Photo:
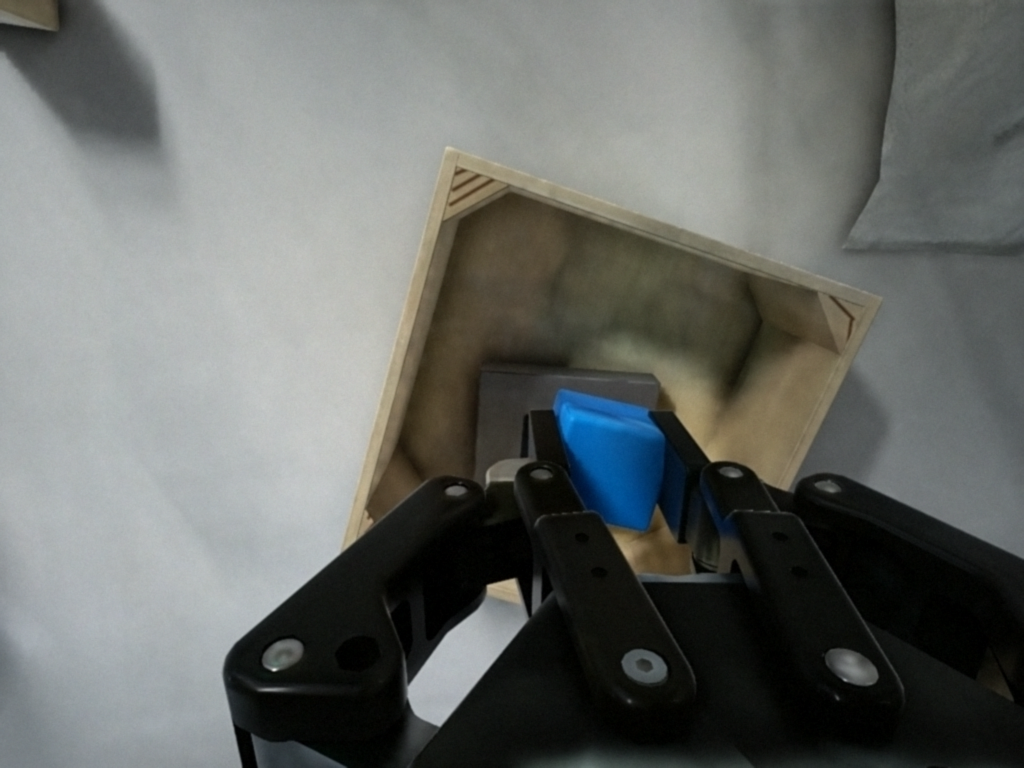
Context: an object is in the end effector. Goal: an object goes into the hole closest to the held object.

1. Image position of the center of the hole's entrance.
(559, 450)
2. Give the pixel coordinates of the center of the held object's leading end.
(592, 439)
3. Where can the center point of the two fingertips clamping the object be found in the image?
(598, 441)
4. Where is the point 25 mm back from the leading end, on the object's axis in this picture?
(607, 470)
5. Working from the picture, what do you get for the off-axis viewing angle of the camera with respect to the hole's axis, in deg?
23.6°
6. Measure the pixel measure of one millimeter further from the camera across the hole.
2.4
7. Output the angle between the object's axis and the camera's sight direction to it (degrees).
21.6°
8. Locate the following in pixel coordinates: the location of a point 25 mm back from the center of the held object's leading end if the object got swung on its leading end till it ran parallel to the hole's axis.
(604, 474)
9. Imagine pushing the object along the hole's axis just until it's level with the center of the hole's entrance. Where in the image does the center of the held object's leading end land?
(578, 398)
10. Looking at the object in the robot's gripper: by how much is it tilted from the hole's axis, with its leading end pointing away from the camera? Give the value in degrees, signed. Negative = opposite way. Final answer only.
2.1
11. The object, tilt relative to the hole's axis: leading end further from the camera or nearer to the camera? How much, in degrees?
Further, 2.1°
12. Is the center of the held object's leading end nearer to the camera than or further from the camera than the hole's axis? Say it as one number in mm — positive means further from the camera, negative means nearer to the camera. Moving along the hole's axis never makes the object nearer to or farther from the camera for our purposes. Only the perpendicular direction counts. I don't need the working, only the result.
-19.0
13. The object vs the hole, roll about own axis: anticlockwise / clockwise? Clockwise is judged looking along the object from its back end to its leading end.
Clockwise
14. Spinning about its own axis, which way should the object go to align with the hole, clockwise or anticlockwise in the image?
It should go anticlockwise.
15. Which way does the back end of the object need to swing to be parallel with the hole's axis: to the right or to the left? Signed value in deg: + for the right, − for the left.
-2.3
